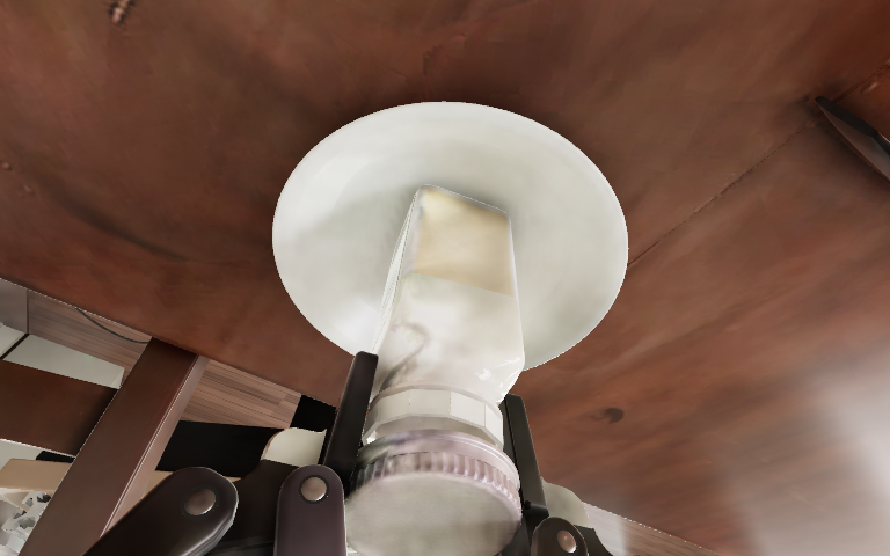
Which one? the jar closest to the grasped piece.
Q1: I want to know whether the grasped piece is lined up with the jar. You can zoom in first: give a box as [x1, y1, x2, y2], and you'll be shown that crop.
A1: [290, 286, 560, 556]
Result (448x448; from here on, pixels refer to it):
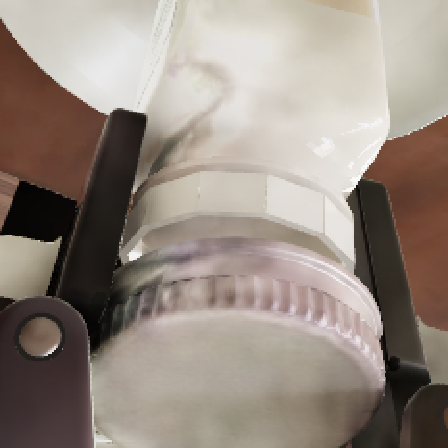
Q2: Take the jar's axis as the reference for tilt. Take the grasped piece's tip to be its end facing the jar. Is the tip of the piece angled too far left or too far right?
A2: Too far left
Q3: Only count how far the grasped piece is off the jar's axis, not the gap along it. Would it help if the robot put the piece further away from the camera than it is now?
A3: Yes
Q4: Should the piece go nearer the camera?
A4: No
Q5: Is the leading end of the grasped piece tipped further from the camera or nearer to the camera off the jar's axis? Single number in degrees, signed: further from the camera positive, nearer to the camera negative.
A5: 9
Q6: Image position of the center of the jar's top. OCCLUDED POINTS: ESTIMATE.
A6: (237, 273)
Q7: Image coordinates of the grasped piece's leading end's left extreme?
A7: (82, 328)
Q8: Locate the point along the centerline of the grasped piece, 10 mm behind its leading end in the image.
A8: (231, 401)
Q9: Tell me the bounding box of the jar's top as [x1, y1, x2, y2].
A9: [121, 210, 354, 323]
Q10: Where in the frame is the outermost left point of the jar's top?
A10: (120, 263)
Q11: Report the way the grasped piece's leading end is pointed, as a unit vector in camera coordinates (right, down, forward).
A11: [-0.02, -0.53, 0.85]
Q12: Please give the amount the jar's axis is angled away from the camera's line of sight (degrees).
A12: 64
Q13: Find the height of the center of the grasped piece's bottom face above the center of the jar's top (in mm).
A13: 10
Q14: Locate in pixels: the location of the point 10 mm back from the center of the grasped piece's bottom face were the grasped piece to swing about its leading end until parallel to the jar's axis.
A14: (226, 406)
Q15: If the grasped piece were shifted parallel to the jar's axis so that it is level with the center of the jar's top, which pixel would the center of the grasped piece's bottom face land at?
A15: (237, 266)
